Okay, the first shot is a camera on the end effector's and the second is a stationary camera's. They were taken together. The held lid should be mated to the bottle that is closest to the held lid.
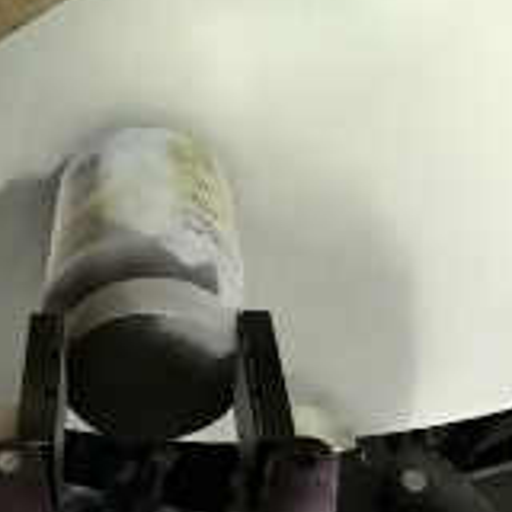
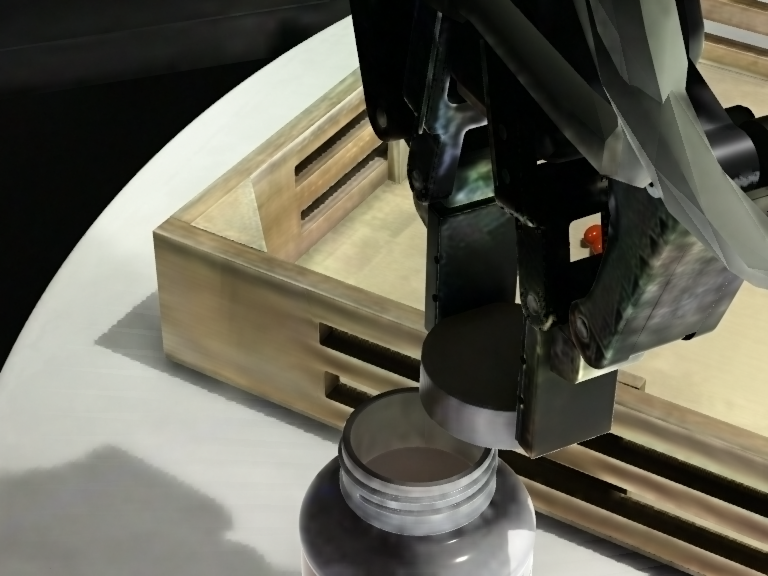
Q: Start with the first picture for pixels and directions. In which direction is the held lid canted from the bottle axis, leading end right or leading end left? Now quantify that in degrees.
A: 0.5 deg left
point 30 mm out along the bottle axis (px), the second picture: [419, 331]
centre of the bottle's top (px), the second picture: [418, 435]
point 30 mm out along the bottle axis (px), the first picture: [144, 495]
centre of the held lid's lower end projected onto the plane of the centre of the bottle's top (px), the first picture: [150, 331]
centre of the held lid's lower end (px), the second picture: [505, 391]
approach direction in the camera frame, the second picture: [0.00, 0.80, 0.60]
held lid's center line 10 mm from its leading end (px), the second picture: [507, 358]
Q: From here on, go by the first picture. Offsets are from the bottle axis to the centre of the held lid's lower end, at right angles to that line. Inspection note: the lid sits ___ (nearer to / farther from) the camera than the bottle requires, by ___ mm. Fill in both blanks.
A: Nearer to, 22.1 mm
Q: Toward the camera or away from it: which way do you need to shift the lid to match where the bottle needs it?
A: Away
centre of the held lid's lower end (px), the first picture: [150, 346]
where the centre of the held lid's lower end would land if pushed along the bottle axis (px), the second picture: [504, 409]
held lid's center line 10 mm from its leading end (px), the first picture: [151, 378]
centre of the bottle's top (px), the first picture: [144, 398]
